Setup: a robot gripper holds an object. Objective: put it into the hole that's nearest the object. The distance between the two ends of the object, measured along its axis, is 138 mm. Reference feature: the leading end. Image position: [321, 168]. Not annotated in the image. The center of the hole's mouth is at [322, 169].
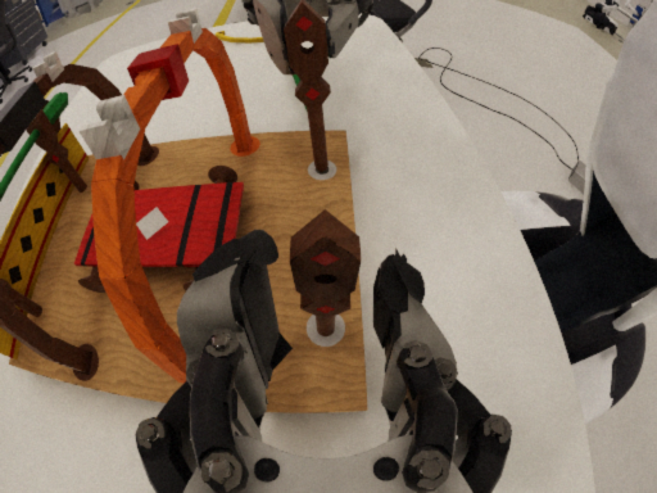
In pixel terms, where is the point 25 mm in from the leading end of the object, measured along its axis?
[319, 144]
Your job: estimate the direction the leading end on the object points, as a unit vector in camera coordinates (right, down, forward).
[0.07, 0.53, 0.85]
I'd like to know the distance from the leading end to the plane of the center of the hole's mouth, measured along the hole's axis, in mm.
1.8
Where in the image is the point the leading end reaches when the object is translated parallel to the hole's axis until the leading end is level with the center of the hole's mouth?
[321, 169]
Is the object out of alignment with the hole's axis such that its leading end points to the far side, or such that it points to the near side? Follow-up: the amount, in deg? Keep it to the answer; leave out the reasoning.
1.9° to the near side
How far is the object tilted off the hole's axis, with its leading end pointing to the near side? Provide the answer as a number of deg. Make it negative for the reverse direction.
1.9
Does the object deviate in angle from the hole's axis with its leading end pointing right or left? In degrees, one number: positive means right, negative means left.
4.2
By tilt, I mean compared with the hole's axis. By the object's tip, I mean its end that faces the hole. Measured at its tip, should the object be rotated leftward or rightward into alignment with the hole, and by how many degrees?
Leftward, 4.2°
